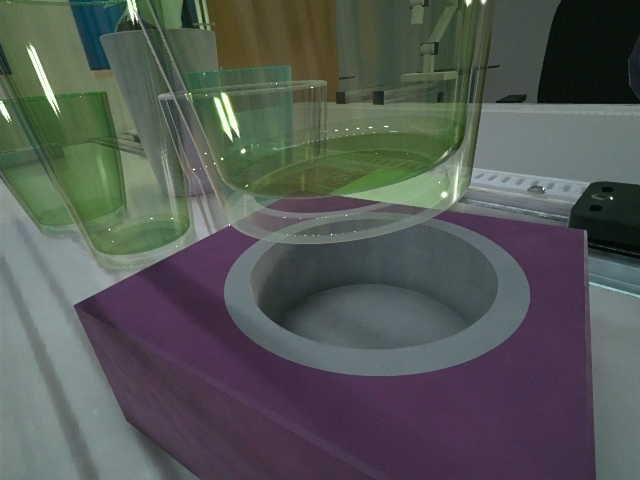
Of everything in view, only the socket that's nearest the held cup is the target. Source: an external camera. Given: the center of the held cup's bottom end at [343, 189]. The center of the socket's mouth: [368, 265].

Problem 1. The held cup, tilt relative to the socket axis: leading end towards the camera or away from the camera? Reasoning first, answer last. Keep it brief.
If it were straight, the held cup would be seen about 72° from end-on
It's seen about 71° from end-on
Its top leans 72 - 71 = 1° towards the camera, so its leading end points away from the camera
Final answer: away
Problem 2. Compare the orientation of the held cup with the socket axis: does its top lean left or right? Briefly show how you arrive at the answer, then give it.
Leading end at [343, 189]
30 mm back along its center line: [325, 59]
If it were straight, that would be at [337, 57]
The difference has a component of 12.2 px left
At about 4.58 px/mm, that's 12.2 / 4.58 = 2.7 mm
Its top leans asin(2.7 / 30) = 5° that way, so its leading end points right
Final answer: left
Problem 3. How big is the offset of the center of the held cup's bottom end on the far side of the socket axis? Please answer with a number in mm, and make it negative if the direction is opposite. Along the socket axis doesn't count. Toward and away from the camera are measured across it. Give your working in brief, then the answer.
Leading end at [343, 189], socket at [368, 265]
Gap along the axis ≈ 23.1 mm
Pushed straight in, it lands at [346, 267]
Its miss has a component of 1.5 px towards the camera
Scale that way ≈ 1.79 px/mm
Offset = 1.5 / 1.79 = 0.8 mm
Final answer: -0.8
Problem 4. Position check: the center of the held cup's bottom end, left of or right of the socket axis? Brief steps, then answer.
Leading end at [343, 189], socket at [368, 265]
Gap along the axis ≈ 23.1 mm
Pushed straight in, it lands at [346, 267]
Its miss has a component of 21.3 px left
Scale that way ≈ 3.53 px/mm
Offset = 21.3 / 3.53 = 6.0 mm
Final answer: left
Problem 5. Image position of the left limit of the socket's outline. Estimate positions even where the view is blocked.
[253, 267]
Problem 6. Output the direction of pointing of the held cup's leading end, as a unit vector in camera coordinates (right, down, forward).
[0.16, 0.88, 0.45]
